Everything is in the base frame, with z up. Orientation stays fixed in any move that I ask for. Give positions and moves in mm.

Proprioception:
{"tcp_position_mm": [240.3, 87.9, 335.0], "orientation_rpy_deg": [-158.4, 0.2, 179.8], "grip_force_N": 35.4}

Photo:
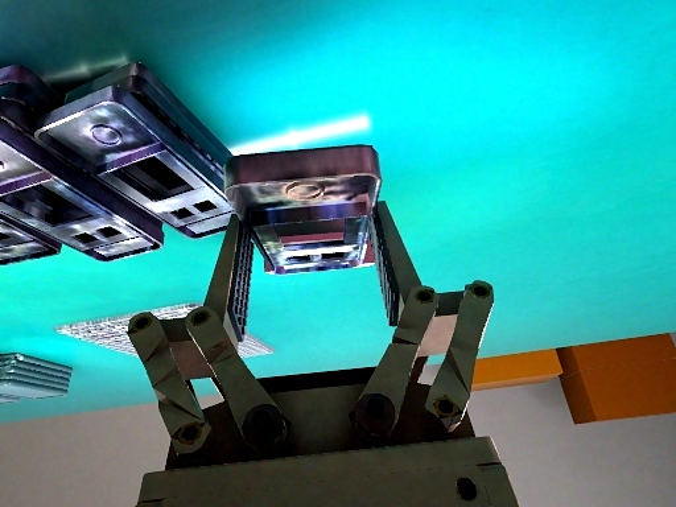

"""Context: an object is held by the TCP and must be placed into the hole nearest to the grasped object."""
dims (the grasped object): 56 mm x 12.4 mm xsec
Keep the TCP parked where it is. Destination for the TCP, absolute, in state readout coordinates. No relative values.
[240.3, 87.9, 335.0]
